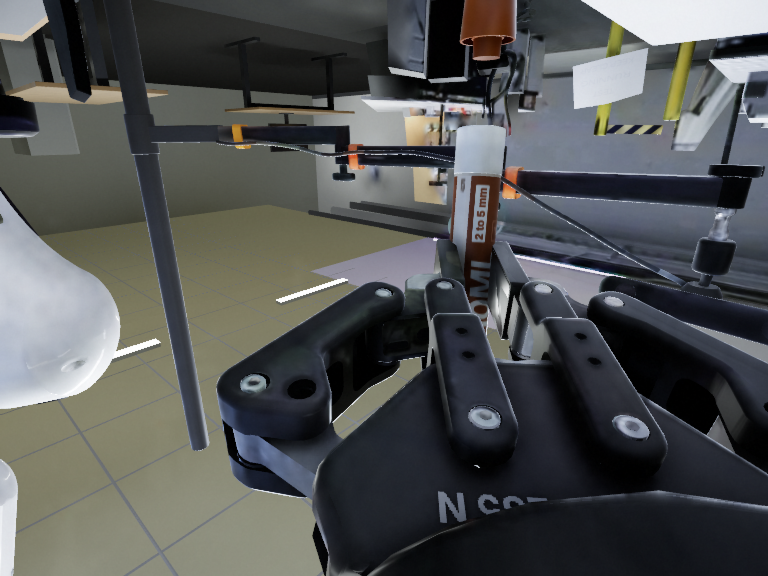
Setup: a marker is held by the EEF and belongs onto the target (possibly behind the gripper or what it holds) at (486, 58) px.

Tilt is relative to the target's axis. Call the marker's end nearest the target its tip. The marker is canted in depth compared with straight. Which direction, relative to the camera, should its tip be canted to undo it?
Toward the camera
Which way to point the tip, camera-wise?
Toward the camera.
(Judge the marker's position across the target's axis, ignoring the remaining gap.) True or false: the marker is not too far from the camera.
False
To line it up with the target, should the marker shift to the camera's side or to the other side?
the camera's side
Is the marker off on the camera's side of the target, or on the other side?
the other side
